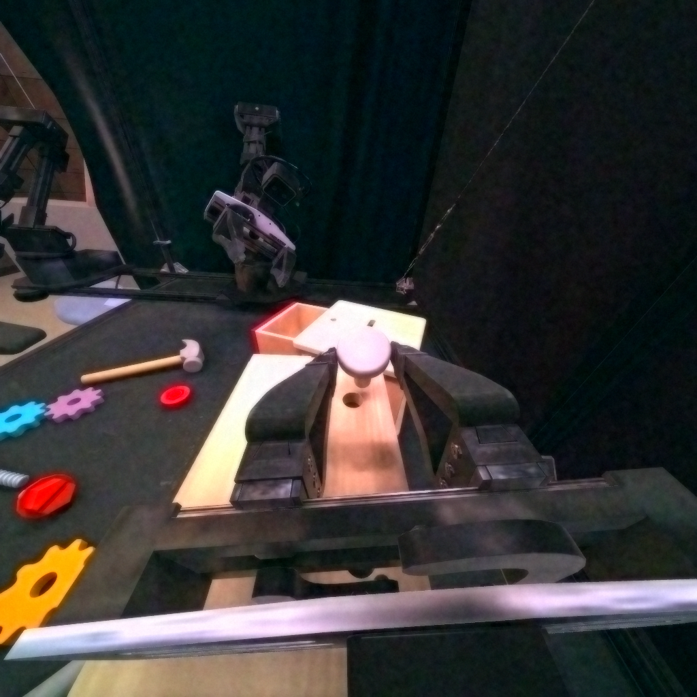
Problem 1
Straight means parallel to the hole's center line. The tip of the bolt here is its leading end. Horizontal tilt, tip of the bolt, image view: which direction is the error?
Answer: Right

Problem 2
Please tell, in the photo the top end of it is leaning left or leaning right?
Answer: left

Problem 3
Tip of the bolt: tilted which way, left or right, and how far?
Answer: 2° to the right

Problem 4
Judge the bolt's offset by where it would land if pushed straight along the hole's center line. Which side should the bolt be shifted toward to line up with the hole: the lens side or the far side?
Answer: the lens side

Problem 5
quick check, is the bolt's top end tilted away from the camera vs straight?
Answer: no

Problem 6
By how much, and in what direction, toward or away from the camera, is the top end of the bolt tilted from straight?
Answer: 27° toward the camera

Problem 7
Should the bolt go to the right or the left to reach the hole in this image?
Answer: The left

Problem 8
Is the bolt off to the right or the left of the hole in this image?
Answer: The right
